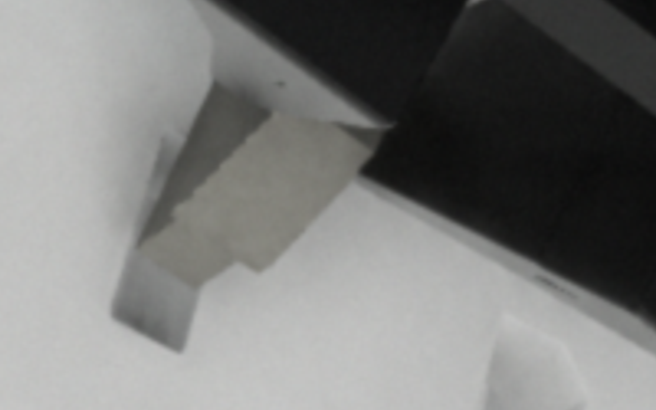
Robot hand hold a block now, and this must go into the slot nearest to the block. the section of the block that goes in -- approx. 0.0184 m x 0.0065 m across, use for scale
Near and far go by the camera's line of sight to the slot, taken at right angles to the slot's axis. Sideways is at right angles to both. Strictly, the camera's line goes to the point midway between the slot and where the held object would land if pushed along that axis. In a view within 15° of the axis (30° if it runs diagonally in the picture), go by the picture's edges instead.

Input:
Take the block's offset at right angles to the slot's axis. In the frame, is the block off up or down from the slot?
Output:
up
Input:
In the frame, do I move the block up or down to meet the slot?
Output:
down
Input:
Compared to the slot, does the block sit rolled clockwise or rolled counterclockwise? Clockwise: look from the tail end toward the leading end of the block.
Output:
clockwise
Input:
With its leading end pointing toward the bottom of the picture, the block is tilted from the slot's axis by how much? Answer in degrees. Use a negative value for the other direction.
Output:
-0.1
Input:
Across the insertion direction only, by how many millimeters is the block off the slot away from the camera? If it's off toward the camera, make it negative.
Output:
+3 mm
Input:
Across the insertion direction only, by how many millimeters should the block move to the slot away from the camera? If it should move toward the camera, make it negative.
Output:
-3 mm
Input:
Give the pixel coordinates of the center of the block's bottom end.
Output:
(203, 187)
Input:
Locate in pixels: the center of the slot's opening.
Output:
(174, 241)
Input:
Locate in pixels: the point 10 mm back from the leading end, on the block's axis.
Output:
(260, 146)
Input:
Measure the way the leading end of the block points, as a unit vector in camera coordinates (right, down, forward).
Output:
[-0.51, 0.31, 0.81]
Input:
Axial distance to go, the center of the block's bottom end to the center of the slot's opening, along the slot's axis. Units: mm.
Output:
4 mm
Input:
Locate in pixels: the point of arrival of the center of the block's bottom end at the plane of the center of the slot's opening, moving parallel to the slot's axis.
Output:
(178, 205)
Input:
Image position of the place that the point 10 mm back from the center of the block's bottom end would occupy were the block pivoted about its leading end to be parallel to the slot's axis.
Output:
(261, 145)
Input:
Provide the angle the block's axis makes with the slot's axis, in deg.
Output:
0.6
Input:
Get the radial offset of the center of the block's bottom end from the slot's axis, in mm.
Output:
3
